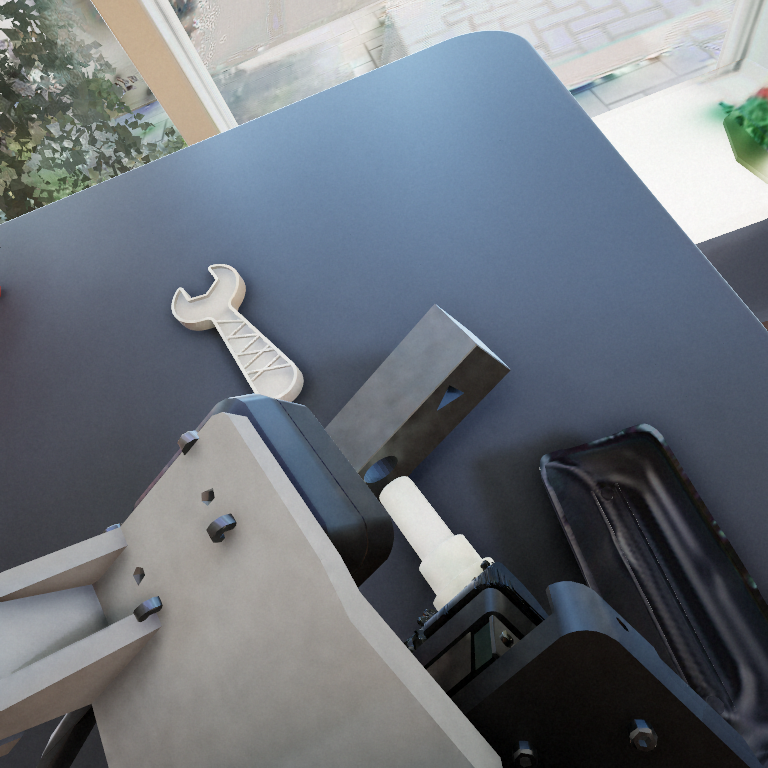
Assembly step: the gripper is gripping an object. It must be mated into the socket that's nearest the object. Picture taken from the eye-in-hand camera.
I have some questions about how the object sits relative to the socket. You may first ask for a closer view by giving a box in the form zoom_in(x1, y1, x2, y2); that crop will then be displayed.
zoom_in(300, 430, 530, 660)
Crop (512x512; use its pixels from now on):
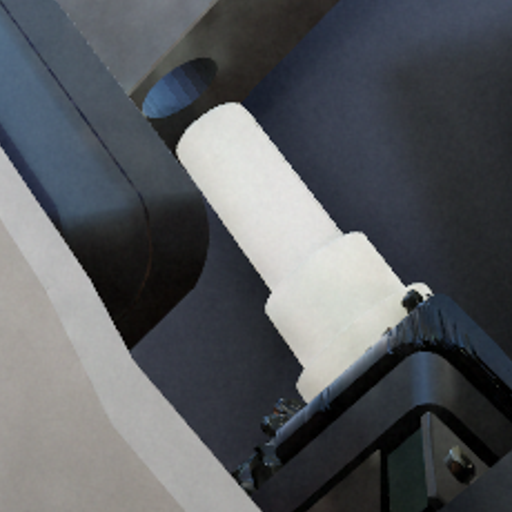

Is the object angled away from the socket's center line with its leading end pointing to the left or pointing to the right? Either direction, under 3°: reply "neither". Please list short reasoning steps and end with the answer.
Leading end at (208, 128)
30 mm back along its center line: (307, 262)
If it were straight, that would be at (303, 264)
The difference has a component of 3.9 px to the right
At about 5.91 px/mm, that's 3.9 / 5.91 = 0.7 mm
Its tail end leans asin(0.7 / 30) = 1° that way, so its leading end points to the left
Answer: neither

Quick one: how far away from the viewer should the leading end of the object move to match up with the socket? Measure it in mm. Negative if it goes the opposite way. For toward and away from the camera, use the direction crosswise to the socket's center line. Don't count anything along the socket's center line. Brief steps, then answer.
Leading end at (208, 128), socket at (180, 88)
Gap along the axis ≈ 9.1 mm
Pushed straight in, it lands at (183, 91)
Its miss has a component of 4.5 px away from the viewer
Scale that way ≈ 2.28 px/mm
Offset = 4.5 / 2.28 = 2.0 mm
Answer: -2.0

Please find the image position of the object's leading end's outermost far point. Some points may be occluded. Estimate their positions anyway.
(217, 141)

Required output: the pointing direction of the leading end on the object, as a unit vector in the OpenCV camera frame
[-0.55, -0.65, 0.53]
